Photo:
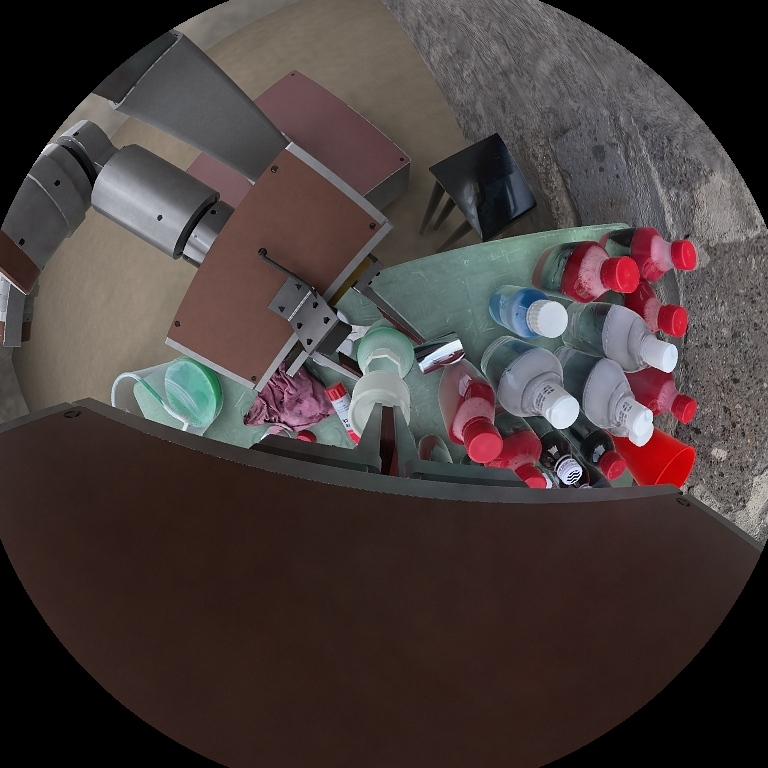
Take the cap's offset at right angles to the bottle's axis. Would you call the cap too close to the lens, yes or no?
No

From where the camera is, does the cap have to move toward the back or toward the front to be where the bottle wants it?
front

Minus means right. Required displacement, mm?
2.0 mm

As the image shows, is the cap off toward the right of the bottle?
Yes
